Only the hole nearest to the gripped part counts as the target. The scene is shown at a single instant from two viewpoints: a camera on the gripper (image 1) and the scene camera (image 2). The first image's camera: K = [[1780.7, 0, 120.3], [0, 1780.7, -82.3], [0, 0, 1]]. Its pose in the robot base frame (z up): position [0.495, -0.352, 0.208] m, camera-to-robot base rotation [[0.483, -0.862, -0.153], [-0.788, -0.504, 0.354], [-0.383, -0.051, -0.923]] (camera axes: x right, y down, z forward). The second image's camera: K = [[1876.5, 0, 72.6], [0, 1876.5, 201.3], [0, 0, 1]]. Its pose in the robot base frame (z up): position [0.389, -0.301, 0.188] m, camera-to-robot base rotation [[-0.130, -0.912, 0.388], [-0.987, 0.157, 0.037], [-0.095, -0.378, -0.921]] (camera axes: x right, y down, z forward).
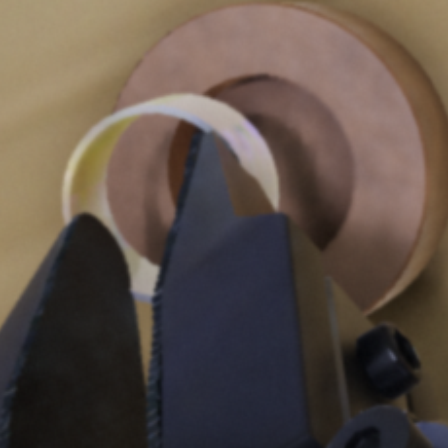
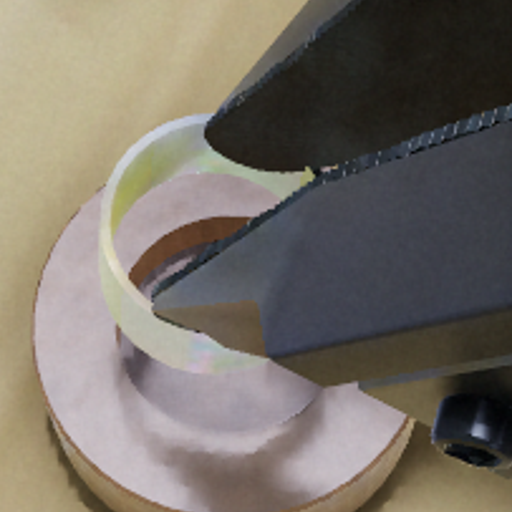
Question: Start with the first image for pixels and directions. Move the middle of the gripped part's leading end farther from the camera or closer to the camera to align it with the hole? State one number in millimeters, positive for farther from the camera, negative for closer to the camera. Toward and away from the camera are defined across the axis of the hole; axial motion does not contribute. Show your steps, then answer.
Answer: The first image: leading end at (187, 188), hole at (259, 172)
The second image: leading end at (211, 267), hole at (229, 322)
Let g be the gap along the axis, d the offset away from the first image's camera, and s the offset downward in the first image
s ≈ -0.3 mm
In the first image it looks 7.7 mm out along the axis: 0.32 g + 0.95 d = 7.7
In the second image it looks 4.9 mm out along the axis: 0.32 g - 0.76 d - 0.57 s = 4.9
Solving: g = 18.9 mm, d = 1.7 mm
=> -1.7
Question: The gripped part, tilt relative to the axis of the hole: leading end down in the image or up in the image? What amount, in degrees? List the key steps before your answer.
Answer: Leading end at (187, 188)
10 mm back along its center line: (157, 203)
If it were straight, that would be at (152, 197)
The difference has a component of 7.3 px down in the image
At about 10.25 px/mm, that's 7.3 / 10.25 = 0.7 mm
Its back end leans asin(0.7 / 10) = 4° that way, so its leading end points up in the image
=> up, 4 degrees
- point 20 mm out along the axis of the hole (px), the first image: (199, 188)
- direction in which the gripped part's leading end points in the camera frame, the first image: [0.32, 0.00, 0.95]
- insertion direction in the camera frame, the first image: [0.38, 0.05, 0.92]
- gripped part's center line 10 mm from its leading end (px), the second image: (218, 225)
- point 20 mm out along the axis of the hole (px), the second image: (225, 248)
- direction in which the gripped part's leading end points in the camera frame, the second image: [0.01, 0.38, 0.93]
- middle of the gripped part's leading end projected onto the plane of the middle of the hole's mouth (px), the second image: (216, 334)
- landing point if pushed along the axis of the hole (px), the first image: (244, 173)
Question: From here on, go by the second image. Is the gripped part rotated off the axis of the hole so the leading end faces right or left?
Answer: left
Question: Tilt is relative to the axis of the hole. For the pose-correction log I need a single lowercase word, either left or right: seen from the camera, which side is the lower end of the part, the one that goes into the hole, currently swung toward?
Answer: left
